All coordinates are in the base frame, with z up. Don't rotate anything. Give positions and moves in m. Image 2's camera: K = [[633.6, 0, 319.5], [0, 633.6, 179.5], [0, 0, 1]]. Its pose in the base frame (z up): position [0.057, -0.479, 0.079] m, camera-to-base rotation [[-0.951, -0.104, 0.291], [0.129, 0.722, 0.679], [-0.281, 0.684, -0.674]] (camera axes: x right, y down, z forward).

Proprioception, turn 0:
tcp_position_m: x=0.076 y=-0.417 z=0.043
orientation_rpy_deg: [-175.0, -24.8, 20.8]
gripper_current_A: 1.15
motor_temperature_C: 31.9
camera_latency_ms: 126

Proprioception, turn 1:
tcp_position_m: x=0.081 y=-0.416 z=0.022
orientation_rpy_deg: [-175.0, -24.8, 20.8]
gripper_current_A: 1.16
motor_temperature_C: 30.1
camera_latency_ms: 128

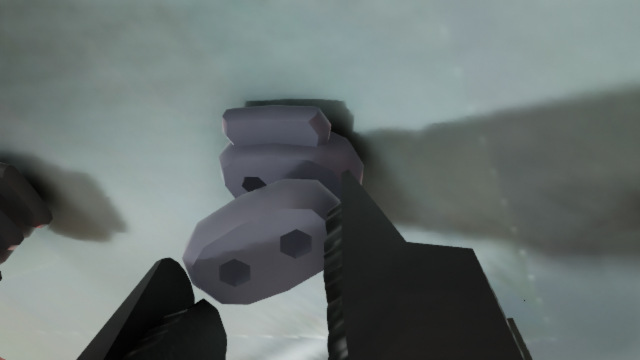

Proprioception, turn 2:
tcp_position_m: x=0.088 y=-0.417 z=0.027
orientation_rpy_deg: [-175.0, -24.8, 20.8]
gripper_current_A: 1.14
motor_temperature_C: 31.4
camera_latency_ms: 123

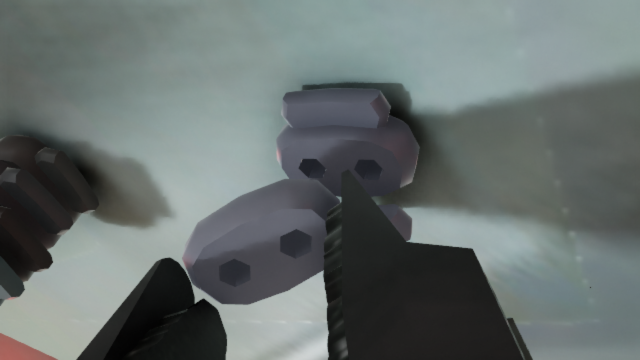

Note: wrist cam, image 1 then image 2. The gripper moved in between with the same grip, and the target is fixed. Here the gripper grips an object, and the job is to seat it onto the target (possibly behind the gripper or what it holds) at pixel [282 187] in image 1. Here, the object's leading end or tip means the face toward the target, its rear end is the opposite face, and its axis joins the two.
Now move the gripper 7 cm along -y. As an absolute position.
x=0.088 y=-0.487 z=0.027
